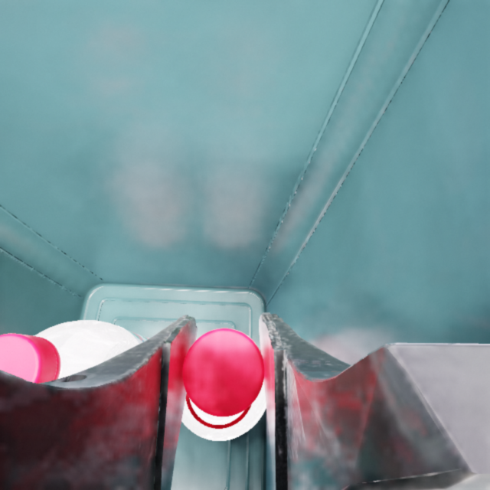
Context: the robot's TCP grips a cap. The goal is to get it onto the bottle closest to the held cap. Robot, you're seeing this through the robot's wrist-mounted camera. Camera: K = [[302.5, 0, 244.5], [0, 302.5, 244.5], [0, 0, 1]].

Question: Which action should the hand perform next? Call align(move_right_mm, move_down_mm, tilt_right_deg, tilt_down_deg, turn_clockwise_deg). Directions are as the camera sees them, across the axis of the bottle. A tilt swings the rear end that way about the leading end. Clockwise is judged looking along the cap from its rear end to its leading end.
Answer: align(-2.5, 8.7, 5, -4, 0)
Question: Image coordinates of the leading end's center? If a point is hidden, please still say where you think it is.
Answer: [226, 368]
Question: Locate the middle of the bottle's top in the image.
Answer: [219, 390]
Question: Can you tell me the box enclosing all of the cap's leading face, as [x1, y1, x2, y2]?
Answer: [188, 328, 264, 411]
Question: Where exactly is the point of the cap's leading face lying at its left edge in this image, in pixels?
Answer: [188, 368]
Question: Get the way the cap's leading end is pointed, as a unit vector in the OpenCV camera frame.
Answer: [0.03, 0.31, 0.95]
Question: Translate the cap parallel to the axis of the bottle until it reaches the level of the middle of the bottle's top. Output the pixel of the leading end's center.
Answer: [226, 368]
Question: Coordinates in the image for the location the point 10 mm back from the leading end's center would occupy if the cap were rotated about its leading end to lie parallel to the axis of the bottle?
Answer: [226, 368]
